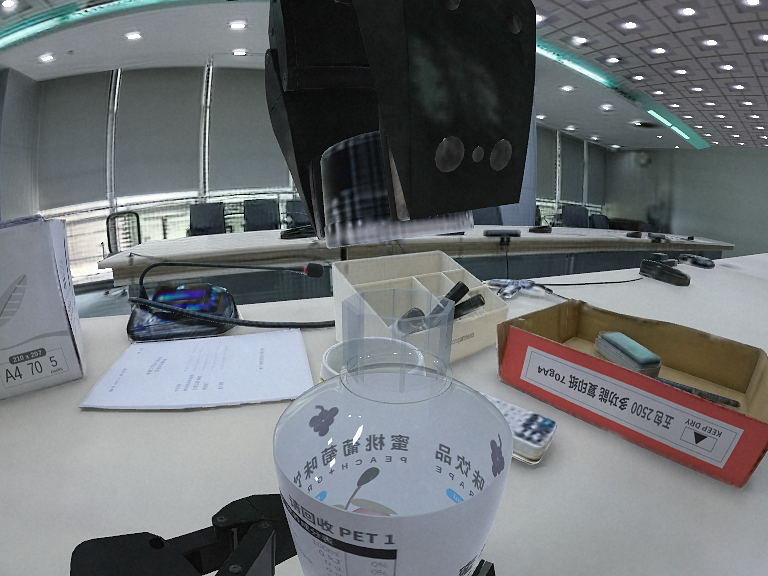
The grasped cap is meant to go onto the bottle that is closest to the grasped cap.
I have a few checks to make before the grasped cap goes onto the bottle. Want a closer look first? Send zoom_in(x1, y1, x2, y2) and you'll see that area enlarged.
zoom_in(270, 150, 530, 410)
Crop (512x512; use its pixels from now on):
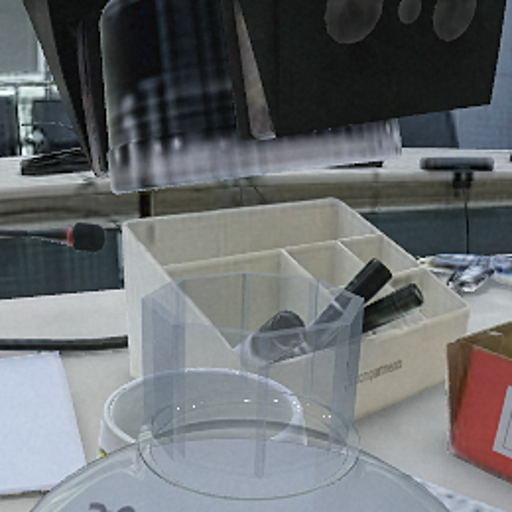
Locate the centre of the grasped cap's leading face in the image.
(257, 175)
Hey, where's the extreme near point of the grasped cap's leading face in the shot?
(254, 175)
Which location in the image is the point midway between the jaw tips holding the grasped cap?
(271, 140)
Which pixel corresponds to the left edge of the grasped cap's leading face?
(115, 194)
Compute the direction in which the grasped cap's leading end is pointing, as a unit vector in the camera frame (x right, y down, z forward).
[0.13, 0.98, 0.13]
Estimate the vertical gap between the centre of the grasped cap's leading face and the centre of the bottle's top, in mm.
14.7 mm
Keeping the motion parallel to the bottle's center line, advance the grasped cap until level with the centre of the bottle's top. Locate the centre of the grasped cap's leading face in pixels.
(255, 303)
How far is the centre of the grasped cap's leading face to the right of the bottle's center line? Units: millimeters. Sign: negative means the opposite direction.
0.0
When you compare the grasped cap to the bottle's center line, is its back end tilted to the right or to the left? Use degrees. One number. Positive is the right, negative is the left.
-8
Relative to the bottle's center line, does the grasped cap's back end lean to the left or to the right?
left
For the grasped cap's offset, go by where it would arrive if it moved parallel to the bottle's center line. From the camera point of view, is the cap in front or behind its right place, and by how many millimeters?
In front, 2.1 mm
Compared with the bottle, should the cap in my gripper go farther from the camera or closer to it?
It should go farther from the camera.
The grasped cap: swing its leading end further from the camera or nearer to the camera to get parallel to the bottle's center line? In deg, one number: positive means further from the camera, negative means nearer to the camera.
+7
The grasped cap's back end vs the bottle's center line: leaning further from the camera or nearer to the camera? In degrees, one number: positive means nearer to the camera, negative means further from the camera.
-7
